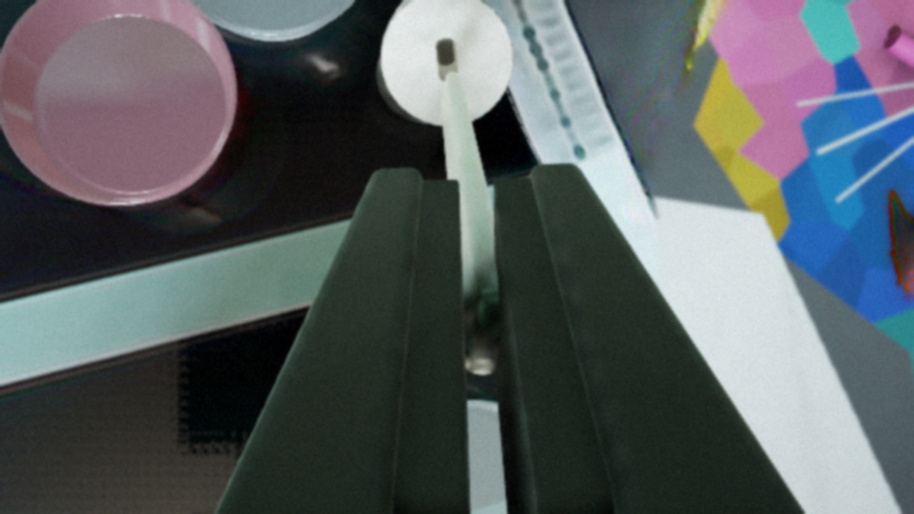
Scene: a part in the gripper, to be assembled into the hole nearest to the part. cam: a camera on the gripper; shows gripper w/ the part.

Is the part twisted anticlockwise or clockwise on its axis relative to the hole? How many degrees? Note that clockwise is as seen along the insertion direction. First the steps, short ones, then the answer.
Across its leading end, its midline runs from [443, 91] to [458, 93]
Matched to the hole, that would run from [443, 93] to [458, 91]
So it's rolled about 16° clockwise
So: clockwise, 16 deg
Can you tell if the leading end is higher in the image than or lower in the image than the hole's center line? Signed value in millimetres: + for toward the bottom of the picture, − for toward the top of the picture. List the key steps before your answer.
Leading end at [450, 92], hole at [447, 60]
Gap along the axis ≈ 24.3 mm
Pushed straight in, it lands at [447, 75]
Its miss has a component of 15.5 px toward the bottom of the picture
Scale that way ≈ 4.57 px/mm
Offset = 15.5 / 4.57 = 3.4 mm
So: 3.4
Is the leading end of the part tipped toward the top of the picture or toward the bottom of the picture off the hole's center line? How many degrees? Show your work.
Leading end at [450, 92]
50 mm back along its center line: [460, 154]
If it were straight, that would be at [460, 147]
The difference has a component of 7.2 px toward the bottom of the picture
At about 6.92 px/mm, that's 7.2 / 6.92 = 1.0 mm
Its tail end leans asin(1.0 / 50) = 1° that way, so its leading end points toward the top of the picture
So: up, 1 deg
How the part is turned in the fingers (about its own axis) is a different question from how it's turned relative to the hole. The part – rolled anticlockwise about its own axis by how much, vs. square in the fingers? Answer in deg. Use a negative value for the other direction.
-12
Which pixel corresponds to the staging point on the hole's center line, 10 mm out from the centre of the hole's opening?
[448, 65]
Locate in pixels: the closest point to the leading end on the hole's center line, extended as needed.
[449, 75]
